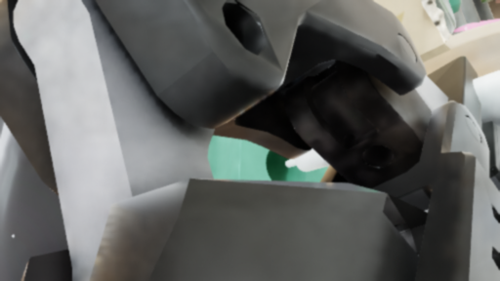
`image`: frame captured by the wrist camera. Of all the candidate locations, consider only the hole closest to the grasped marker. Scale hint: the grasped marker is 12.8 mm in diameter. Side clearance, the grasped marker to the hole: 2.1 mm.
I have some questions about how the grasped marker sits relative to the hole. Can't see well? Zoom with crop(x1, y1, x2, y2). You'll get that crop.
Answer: crop(240, 120, 340, 220)
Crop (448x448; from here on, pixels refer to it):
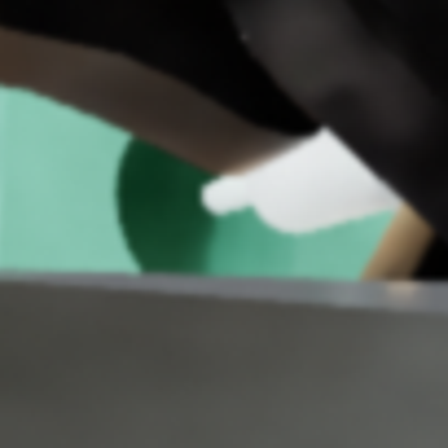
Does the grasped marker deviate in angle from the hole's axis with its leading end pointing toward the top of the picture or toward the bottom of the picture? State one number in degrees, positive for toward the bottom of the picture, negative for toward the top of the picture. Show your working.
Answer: Leading end at x=209, y=200
10 mm back along its center line: x=289, y=175
If it were straight, that would be at x=290, y=164
The difference has a component of 9.6 px toward the bottom of the picture
At about 14.17 px/mm, that's 9.6 / 14.17 = 0.7 mm
Its rear end leans asin(0.7 / 10) = 4° that way, so its leading end points toward the top of the picture
So: -4
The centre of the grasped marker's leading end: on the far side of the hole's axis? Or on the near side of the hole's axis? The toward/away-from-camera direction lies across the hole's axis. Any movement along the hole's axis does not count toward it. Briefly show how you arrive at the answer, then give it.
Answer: Leading end at x=209, y=200, hole at x=208, y=210
Gap along the axis ≈ 5.4 mm
Pushed straight in, it lands at x=168, y=218
Its miss has a component of 40.2 px to the near side
Scale that way ≈ 10.34 px/mm
Offset = 40.2 / 10.34 = 3.9 mm
So: Near side
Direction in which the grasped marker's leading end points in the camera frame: [-0.51, 0.21, 0.83]
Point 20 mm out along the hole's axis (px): x=371, y=140
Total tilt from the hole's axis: 5 degrees
